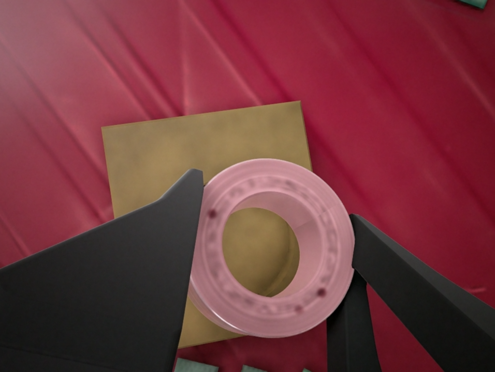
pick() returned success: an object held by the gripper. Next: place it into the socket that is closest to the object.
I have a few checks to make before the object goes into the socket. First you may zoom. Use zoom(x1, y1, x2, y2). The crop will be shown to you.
zoom(90, 82, 380, 372)
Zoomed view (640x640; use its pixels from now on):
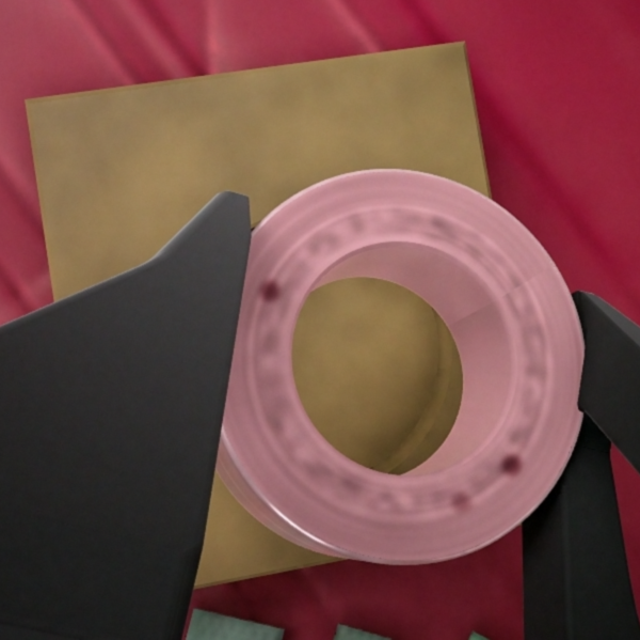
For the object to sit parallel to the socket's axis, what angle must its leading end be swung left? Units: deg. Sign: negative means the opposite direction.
-7
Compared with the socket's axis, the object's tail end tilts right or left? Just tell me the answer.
right
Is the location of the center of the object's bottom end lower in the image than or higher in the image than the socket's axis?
lower
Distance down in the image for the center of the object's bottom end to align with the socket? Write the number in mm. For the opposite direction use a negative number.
-1.7
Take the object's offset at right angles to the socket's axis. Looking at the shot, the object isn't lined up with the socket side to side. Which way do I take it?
Left
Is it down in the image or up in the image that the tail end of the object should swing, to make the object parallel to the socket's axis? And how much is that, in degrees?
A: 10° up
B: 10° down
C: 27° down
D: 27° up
B
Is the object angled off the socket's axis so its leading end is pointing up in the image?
no
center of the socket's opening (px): (312, 352)
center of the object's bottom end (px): (365, 376)
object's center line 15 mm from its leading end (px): (401, 358)
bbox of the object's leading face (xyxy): [191, 208, 527, 558]
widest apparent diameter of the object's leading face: 352 px
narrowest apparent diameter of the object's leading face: 334 px
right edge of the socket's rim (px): (452, 351)
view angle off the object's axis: 16°
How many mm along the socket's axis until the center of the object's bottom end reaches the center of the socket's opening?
Unclear from nearly end-on: about 26 to 43 mm. A side view would settle it.
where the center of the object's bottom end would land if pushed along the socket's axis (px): (335, 363)
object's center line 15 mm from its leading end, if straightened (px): (385, 385)
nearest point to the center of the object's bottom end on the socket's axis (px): (337, 362)
